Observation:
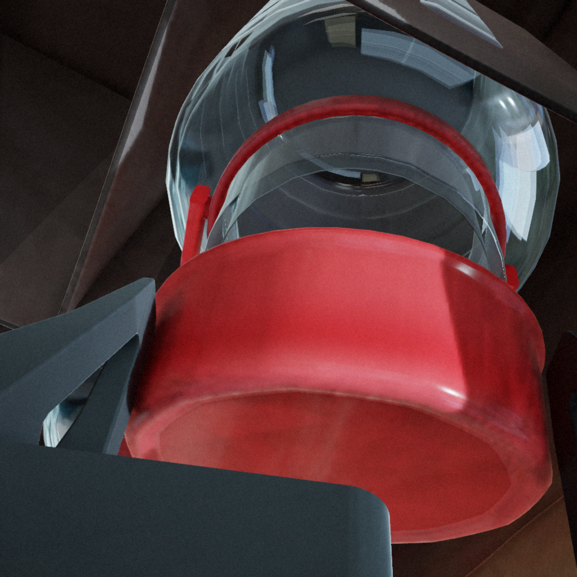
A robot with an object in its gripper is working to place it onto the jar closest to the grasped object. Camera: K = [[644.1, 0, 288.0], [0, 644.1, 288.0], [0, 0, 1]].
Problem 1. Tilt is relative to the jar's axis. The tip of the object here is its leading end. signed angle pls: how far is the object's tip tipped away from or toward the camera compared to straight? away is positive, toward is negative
-20°
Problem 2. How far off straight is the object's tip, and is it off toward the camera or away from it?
20°, toward the camera
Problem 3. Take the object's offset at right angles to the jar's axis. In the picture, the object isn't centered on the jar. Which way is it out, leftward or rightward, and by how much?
Leftward, 1.5 mm
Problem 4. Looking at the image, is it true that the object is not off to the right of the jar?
Yes
